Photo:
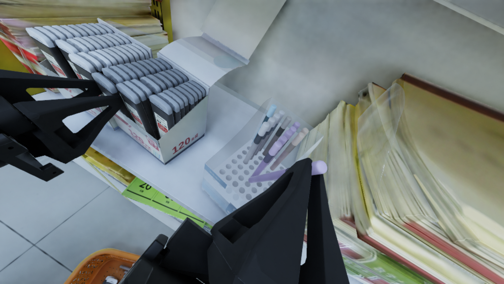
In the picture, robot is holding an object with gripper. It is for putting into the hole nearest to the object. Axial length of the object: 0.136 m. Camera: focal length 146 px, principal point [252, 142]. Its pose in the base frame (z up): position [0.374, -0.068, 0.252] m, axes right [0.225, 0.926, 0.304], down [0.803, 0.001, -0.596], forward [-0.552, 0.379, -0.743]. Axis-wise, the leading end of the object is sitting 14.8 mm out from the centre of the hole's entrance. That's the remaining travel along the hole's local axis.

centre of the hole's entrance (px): [247, 183]
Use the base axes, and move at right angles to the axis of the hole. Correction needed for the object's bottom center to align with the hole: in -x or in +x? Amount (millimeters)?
-x, 0.3 mm
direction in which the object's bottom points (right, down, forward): [-0.35, 0.30, 0.89]
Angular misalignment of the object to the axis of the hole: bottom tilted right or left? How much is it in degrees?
left, 4 degrees
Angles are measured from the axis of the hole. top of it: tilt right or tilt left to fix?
left
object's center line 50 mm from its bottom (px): [265, 177]
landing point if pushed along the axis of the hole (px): [247, 184]
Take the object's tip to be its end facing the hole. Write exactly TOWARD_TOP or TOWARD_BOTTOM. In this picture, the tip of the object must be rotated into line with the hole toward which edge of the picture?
TOWARD_BOTTOM
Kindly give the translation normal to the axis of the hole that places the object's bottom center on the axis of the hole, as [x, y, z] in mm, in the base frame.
[-0.3, -0.1, 0.0]
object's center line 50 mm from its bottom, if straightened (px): [262, 163]
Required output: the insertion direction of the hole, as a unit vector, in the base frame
[0.00, 0.00, -1.00]
